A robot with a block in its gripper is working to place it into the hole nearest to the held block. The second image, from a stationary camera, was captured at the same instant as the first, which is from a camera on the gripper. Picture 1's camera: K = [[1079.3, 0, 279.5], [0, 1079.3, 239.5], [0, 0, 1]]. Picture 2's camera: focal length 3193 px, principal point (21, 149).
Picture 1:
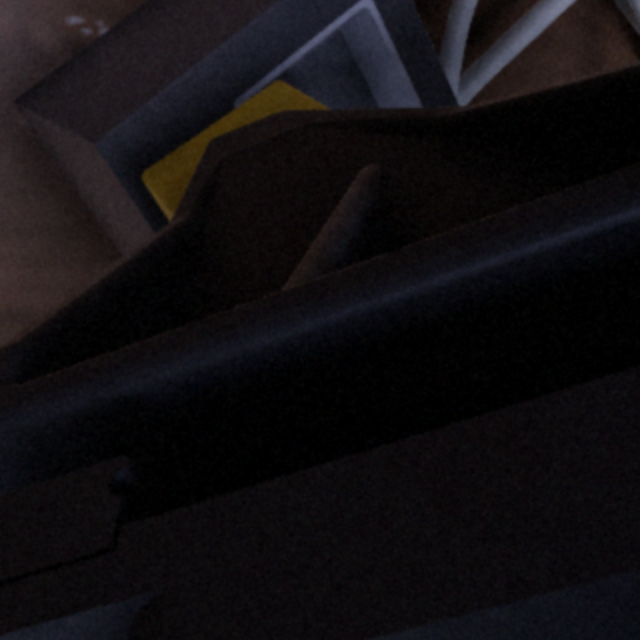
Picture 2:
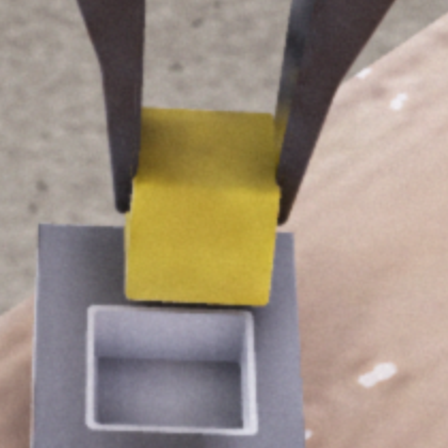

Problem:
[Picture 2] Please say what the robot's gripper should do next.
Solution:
Tilt the block's tail end 9 degrees toward the viewer, pivoting on its leading end. Move the block 3 mm to the left and 21 mm toward the viewer. Then push it straight in.
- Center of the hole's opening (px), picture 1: (340, 122)
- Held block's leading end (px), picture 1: (248, 189)
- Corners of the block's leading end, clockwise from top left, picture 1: (137, 172), (278, 75), (349, 205), (219, 297)
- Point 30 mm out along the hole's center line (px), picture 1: (463, 161)
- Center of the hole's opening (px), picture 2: (170, 368)
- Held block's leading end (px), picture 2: (195, 262)
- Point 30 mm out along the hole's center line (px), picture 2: (181, 247)
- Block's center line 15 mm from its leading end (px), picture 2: (201, 193)
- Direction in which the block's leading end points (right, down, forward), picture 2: [-0.04, 0.82, 0.57]
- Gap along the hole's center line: 5 mm
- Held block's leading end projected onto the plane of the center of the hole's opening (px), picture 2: (193, 283)
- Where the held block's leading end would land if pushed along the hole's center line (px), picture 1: (231, 182)
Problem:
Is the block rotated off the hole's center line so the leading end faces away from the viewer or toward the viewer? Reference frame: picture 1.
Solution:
Away
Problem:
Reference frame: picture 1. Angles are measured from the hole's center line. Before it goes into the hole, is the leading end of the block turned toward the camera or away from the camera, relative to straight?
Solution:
away
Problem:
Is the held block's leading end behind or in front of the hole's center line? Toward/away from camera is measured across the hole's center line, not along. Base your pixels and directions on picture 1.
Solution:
In front
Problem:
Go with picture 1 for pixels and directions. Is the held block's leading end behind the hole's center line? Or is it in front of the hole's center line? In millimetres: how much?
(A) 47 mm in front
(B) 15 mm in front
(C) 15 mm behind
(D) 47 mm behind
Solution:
B
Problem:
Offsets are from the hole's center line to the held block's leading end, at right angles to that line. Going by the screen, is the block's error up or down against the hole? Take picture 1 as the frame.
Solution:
The error is down on the screen.
